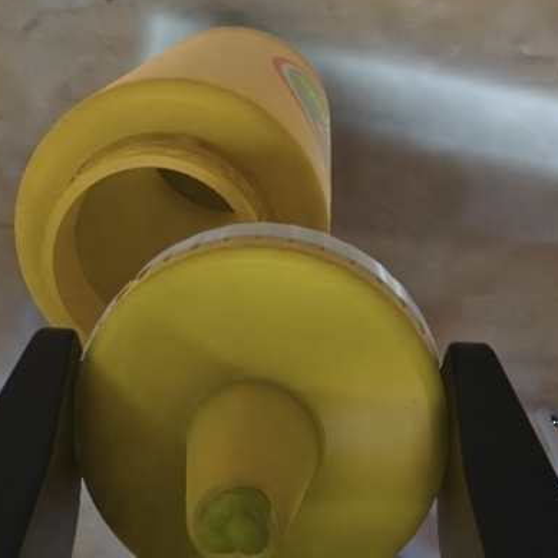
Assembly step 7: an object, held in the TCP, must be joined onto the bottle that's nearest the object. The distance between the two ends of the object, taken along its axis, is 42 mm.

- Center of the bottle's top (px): (152, 267)
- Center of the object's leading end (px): (264, 391)
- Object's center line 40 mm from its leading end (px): (232, 543)
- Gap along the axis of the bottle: 22.6 mm
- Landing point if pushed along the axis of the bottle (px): (274, 325)
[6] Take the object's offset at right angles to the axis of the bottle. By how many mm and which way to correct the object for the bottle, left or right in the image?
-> 17.8 mm left
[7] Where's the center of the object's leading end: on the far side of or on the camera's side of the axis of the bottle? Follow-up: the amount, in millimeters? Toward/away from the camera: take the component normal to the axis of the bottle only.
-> Far side, 2.2 mm
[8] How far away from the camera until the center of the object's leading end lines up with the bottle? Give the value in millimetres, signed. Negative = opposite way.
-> -2.2
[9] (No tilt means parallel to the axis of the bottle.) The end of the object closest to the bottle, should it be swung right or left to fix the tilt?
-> It should be swung left.
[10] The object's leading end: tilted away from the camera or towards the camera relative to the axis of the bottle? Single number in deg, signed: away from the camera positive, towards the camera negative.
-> 5.0
